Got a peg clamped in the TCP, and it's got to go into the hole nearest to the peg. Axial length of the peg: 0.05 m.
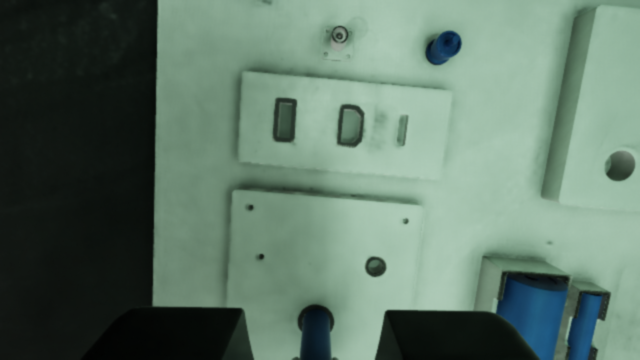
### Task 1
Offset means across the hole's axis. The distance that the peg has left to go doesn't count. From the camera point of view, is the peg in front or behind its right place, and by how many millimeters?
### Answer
In front, 2.0 mm
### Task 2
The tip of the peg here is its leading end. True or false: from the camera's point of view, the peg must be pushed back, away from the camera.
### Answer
True
